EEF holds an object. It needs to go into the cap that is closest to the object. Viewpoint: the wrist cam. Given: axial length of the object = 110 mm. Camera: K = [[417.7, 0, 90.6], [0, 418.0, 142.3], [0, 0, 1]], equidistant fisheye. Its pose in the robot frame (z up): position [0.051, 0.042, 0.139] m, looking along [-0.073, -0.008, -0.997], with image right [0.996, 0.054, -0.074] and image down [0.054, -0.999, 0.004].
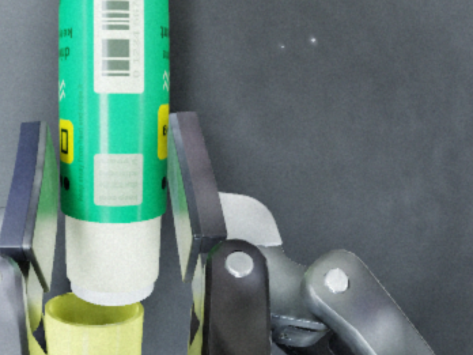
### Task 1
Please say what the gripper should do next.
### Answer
Swing the object's tail end 7 degrees to the far side, pivoting on its leading end. Move the object 5.4 mm left and 3.1 mm to the far side. Then push it straight in.
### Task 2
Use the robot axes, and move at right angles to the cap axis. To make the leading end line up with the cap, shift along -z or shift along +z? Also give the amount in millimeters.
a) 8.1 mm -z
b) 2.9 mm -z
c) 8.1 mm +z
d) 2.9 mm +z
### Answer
b
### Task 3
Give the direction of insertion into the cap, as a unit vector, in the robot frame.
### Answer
[0.04, -1.00, 0.01]
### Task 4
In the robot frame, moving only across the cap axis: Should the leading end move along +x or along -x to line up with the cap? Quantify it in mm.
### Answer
-x, 5.5 mm
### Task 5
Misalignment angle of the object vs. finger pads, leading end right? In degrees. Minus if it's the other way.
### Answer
-4
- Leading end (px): [112, 286]
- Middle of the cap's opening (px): [94, 306]
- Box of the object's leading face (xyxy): [70, 269, 153, 306]
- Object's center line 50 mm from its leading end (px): [114, 118]
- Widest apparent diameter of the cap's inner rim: 88 px
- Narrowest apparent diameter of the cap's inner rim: 33 px
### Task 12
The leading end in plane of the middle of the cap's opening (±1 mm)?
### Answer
No
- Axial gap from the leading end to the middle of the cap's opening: 8.0 mm
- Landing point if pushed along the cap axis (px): [111, 310]
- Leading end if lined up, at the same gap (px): [94, 283]
